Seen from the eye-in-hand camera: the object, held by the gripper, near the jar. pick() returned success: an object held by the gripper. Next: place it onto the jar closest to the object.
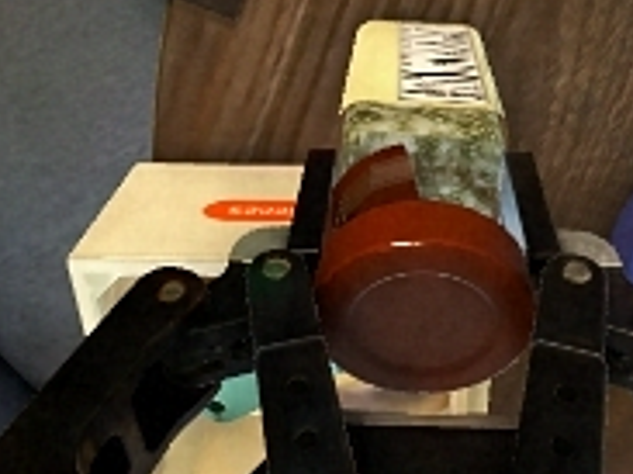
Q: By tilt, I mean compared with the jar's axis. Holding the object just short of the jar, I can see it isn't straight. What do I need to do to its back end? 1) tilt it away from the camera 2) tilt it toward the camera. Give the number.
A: 2
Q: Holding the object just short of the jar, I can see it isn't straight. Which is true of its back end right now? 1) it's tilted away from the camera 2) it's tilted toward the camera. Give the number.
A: 1
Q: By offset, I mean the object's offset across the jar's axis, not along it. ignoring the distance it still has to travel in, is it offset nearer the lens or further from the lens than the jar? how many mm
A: further from the lens, 1.8 mm
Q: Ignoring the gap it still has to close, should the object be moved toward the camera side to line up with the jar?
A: Yes
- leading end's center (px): (421, 281)
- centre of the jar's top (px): (419, 250)
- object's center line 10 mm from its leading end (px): (422, 318)
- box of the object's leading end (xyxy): [315, 199, 528, 350]
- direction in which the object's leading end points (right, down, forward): [0.04, -0.55, 0.83]
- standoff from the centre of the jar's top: 8.3 mm
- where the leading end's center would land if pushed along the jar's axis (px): (420, 257)
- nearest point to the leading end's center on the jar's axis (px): (420, 274)
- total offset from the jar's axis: 1.8 mm
